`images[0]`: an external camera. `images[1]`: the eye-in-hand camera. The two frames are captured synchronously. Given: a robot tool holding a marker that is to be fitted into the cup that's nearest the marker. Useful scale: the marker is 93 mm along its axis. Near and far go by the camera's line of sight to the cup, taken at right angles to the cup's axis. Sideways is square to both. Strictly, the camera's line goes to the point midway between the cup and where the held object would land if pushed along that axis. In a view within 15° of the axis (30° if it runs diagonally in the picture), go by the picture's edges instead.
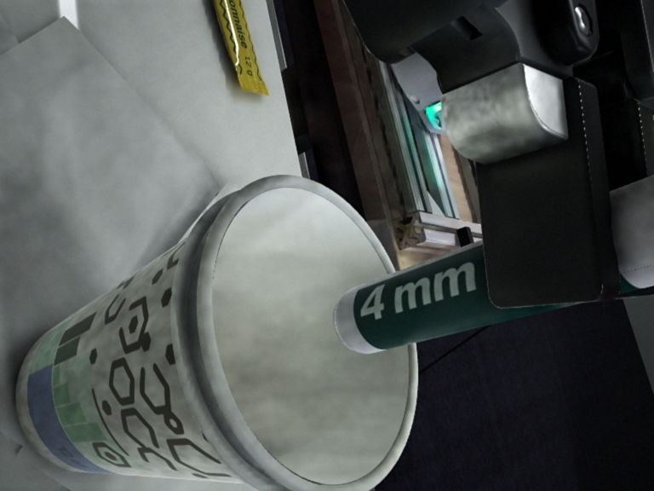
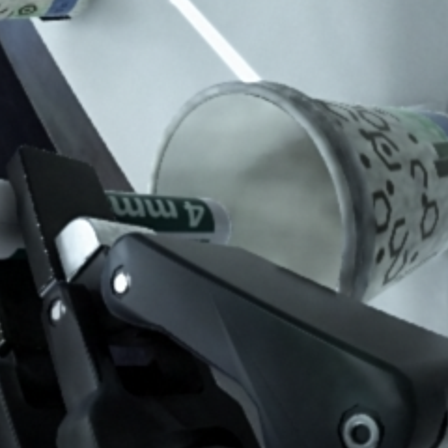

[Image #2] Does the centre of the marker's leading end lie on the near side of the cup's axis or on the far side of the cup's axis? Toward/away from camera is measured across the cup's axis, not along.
far side
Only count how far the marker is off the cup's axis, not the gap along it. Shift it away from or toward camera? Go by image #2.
Toward
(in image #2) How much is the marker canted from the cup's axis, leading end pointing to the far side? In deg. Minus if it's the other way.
10
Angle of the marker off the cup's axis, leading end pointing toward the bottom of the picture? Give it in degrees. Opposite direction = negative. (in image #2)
7
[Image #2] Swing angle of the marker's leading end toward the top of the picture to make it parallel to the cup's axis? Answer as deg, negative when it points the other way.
7
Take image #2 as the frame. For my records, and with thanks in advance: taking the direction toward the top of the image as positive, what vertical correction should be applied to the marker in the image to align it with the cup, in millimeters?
-0.6 mm
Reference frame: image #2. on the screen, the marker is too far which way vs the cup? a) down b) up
b
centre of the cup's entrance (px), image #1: (331, 325)
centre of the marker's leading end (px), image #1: (353, 322)
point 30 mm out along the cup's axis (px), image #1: (424, 299)
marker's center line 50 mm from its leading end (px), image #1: (509, 275)
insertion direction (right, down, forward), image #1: [-0.77, 0.30, 0.57]
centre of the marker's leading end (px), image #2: (213, 227)
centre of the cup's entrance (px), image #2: (233, 225)
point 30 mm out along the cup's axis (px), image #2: (155, 240)
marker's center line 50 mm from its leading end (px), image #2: (85, 224)
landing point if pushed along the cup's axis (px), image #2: (231, 223)
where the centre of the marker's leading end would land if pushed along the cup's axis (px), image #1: (332, 329)
